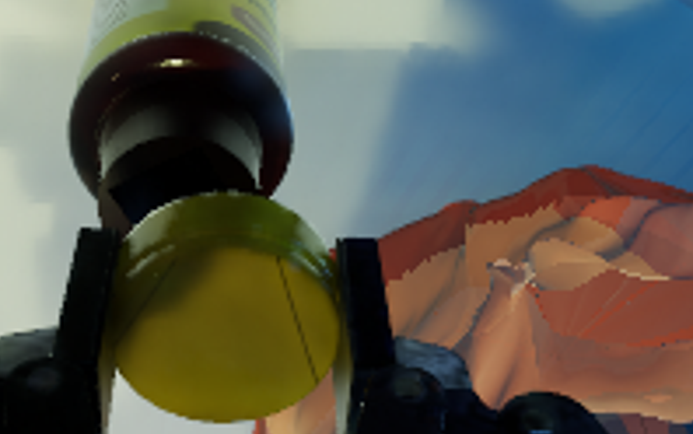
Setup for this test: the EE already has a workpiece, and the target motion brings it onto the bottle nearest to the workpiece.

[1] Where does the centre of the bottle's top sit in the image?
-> [179, 207]
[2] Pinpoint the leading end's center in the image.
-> [224, 284]
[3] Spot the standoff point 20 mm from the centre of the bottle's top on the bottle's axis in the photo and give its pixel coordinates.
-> [177, 265]
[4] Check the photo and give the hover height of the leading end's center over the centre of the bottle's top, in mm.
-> 28 mm
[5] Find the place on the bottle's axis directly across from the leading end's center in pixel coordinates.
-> [176, 292]
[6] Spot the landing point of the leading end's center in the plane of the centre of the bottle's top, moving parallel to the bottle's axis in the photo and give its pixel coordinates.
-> [222, 200]
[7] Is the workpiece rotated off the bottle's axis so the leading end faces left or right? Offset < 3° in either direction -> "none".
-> none
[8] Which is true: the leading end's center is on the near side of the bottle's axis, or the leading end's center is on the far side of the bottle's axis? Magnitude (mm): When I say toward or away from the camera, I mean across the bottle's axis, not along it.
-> near side, 2 mm
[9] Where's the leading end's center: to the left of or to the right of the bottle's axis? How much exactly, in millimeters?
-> right, 9 mm
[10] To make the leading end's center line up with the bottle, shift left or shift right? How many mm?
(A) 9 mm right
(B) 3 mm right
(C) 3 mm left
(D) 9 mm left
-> D
